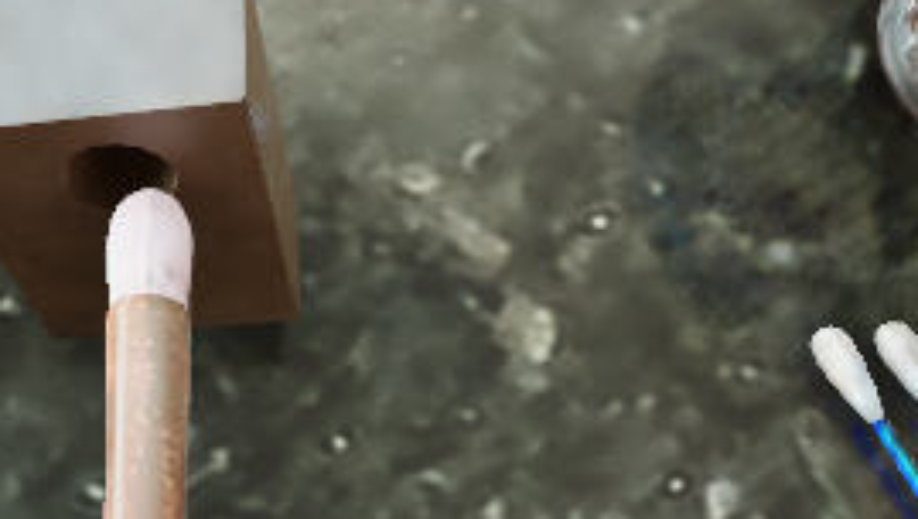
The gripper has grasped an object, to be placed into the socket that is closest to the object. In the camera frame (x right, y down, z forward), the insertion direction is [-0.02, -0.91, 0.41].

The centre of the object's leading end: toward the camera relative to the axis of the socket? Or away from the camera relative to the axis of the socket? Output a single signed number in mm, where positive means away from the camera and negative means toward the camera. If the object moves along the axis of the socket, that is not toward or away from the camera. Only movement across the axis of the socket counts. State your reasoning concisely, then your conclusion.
Leading end at (151, 194), socket at (119, 179)
Gap along the axis ≈ 3.2 mm
Pushed straight in, it lands at (151, 171)
Its miss has a component of 10.0 px toward the camera
Scale that way ≈ 5.0 px/mm
Offset = 10.0 / 5.0 = 2.0 mm
Answer: -2.0
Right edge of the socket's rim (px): (177, 182)
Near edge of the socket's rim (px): (119, 144)
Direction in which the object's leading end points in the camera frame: [-0.03, -0.90, 0.43]
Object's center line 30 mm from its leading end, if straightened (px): (144, 437)
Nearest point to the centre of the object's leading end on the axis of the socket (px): (118, 202)
